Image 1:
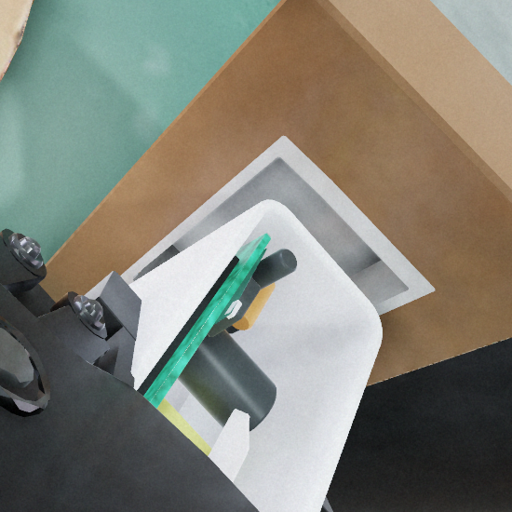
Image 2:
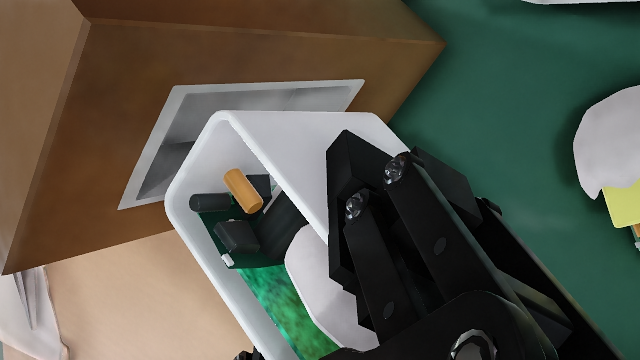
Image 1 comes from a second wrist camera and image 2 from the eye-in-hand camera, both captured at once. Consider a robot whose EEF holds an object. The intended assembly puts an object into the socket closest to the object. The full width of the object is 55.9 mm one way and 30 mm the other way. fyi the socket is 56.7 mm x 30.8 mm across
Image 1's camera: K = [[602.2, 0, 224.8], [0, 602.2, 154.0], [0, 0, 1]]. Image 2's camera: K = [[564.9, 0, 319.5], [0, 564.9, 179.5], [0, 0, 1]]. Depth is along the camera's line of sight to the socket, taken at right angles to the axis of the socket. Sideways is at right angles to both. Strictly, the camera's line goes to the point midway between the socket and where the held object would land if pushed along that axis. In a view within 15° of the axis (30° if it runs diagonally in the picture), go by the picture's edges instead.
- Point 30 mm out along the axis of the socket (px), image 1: [165, 406]
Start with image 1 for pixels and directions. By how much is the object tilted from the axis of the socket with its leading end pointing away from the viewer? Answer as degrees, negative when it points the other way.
1
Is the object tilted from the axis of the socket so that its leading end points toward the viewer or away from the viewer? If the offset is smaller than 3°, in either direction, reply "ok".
ok
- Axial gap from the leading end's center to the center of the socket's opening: 0.5 cm
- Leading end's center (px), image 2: [275, 149]
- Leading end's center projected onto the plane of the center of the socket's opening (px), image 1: [239, 288]
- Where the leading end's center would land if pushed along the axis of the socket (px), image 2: [264, 136]
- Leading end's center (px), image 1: [228, 304]
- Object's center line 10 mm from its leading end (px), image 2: [299, 178]
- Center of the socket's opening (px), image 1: [248, 282]
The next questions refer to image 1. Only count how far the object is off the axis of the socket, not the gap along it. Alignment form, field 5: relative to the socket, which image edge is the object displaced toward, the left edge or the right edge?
Left edge
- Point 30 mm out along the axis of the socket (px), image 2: [330, 228]
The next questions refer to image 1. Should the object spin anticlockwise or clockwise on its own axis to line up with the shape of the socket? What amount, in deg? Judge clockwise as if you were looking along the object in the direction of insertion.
4° anticlockwise
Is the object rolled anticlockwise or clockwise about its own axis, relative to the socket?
Clockwise
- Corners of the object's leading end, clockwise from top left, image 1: [113, 296], [277, 194], [384, 316], [194, 383]
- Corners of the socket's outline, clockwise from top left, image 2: [184, 93], [354, 85], [300, 165], [133, 201]
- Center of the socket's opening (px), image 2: [255, 137]
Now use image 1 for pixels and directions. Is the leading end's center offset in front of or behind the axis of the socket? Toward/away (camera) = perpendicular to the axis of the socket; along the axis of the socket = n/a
Behind
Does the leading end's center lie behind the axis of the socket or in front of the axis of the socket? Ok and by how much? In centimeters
0.3 cm behind
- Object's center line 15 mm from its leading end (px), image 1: [190, 362]
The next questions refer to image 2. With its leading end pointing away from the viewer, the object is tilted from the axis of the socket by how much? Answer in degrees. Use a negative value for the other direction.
1
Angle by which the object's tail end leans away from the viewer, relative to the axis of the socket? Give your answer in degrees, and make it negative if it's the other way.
-1
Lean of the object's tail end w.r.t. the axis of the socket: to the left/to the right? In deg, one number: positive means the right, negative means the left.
-1
